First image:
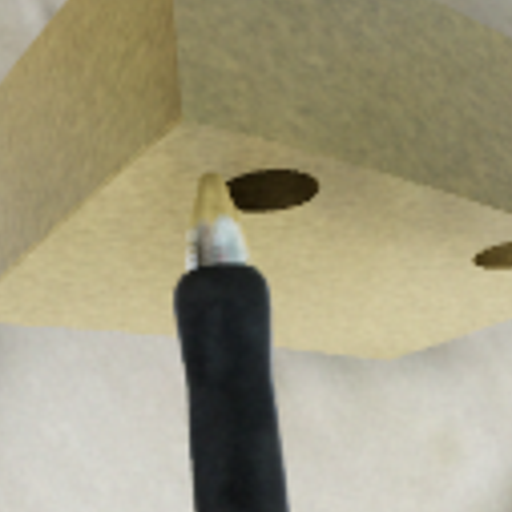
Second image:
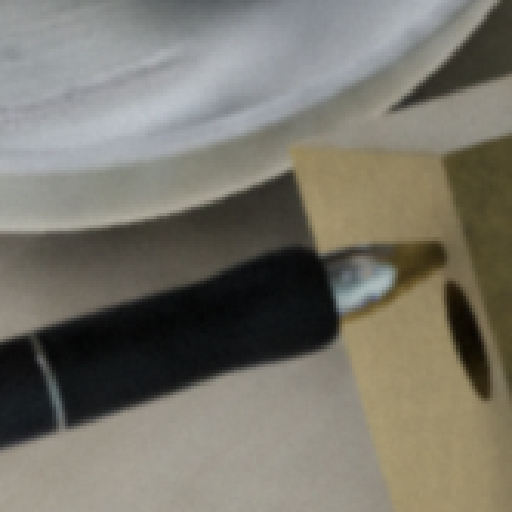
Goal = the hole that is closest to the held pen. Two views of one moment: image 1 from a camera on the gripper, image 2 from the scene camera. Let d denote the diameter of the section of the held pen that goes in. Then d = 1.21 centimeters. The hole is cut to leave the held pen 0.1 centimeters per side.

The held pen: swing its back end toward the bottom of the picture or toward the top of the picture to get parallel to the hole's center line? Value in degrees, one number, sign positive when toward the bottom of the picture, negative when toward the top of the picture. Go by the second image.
-1

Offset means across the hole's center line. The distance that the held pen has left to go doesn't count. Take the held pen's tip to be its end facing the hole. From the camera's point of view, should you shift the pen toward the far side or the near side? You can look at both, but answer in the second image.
The far side

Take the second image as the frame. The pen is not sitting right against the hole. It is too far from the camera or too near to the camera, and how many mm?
Too near to the camera, by 2 mm.
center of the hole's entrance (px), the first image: (267, 191)
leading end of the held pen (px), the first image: (210, 175)
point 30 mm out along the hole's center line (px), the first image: (290, 405)
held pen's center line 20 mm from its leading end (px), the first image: (224, 322)
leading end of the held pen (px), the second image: (443, 252)
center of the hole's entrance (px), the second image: (468, 340)
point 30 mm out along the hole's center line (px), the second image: (212, 421)
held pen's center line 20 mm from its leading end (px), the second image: (272, 308)
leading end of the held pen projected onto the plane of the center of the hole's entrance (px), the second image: (445, 252)
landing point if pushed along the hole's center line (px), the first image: (210, 174)
